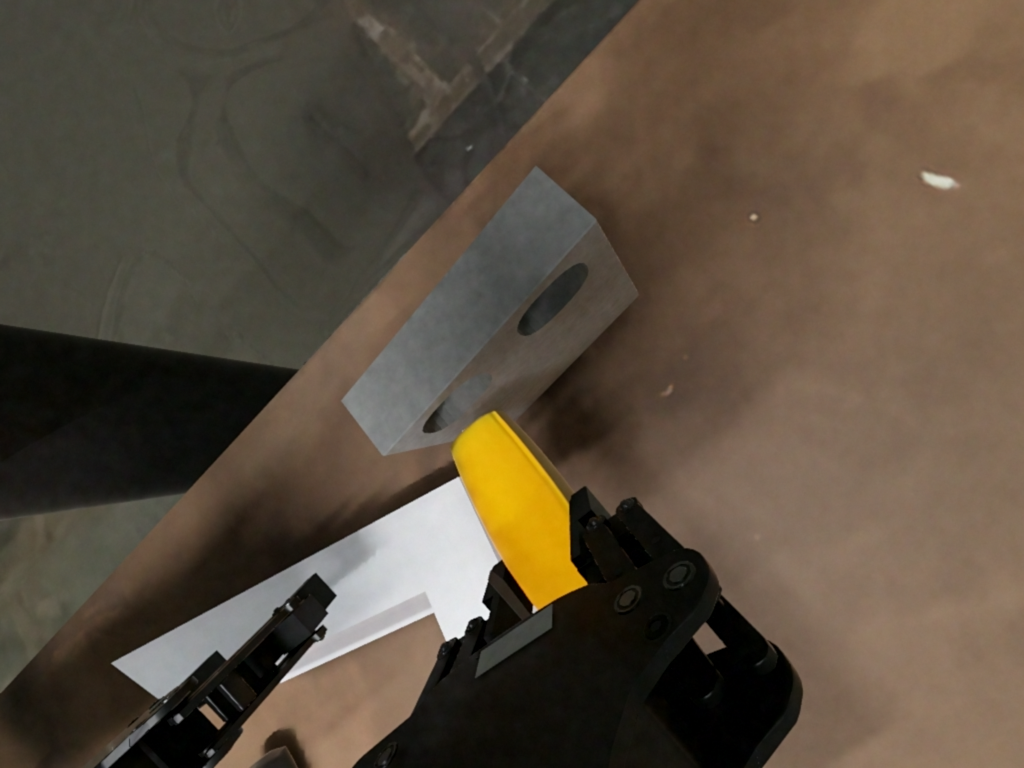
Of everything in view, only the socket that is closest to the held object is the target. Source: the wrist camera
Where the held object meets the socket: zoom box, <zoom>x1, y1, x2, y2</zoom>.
<zoom>340, 310, 670, 640</zoom>
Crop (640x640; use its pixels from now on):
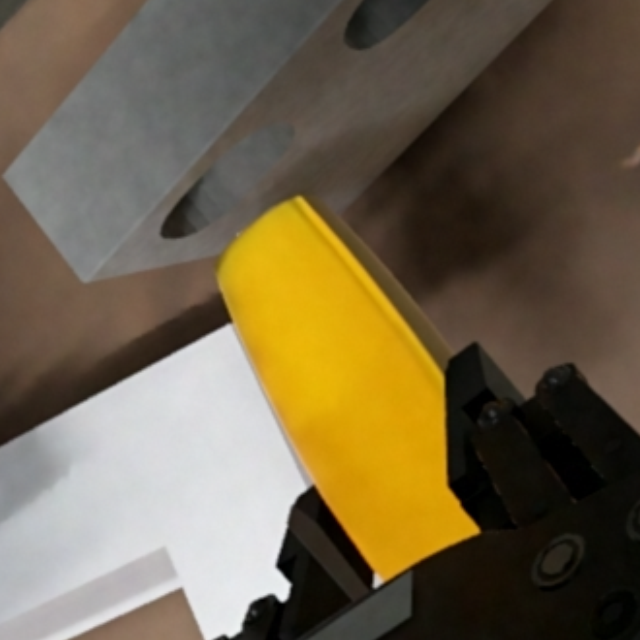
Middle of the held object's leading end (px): (261, 225)
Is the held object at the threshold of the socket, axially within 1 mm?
No
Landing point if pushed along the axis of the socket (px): (232, 190)
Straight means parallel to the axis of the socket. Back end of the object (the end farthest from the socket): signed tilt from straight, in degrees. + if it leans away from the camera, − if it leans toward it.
-8°
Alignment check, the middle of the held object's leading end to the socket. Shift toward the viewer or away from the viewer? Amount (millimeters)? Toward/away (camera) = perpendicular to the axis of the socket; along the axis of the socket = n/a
Toward, 5.4 mm
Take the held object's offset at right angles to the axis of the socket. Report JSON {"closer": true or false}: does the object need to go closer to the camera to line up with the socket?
{"closer": true}
